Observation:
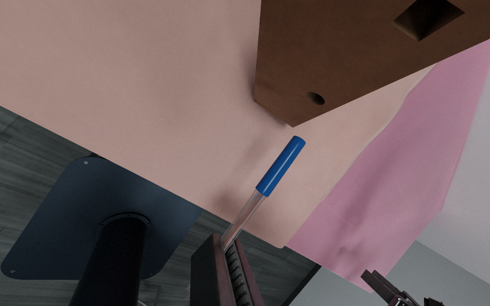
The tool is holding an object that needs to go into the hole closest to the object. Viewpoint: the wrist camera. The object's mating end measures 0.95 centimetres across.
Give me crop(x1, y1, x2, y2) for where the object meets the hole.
crop(240, 70, 350, 180)
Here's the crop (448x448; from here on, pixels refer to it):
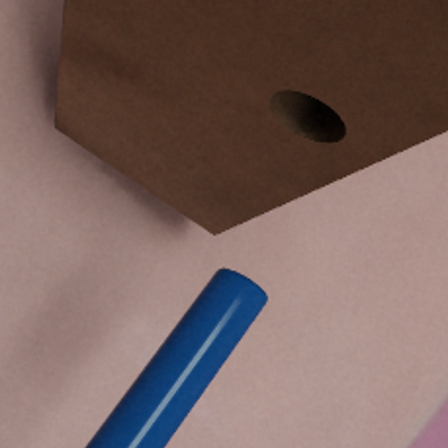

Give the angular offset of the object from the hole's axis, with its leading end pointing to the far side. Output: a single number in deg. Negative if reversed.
1

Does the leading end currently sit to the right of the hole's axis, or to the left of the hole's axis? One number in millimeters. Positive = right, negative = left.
6.2

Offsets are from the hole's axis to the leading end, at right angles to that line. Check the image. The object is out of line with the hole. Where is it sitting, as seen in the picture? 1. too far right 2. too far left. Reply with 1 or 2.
1

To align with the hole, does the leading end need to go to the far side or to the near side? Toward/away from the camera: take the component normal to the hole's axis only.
Near side

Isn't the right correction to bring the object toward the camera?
Yes
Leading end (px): [244, 281]
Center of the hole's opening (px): [306, 117]
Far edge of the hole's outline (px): [296, 133]
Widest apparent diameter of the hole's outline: 84 px
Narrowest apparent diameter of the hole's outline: 40 px
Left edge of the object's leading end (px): [219, 265]
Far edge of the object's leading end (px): [240, 286]
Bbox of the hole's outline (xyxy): [268, 90, 345, 143]
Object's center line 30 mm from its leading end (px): [128, 441]
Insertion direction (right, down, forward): [0.56, -0.83, -0.05]
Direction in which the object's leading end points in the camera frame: [0.58, -0.82, -0.04]
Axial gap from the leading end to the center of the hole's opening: 22.2 mm
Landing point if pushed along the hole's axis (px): [331, 158]
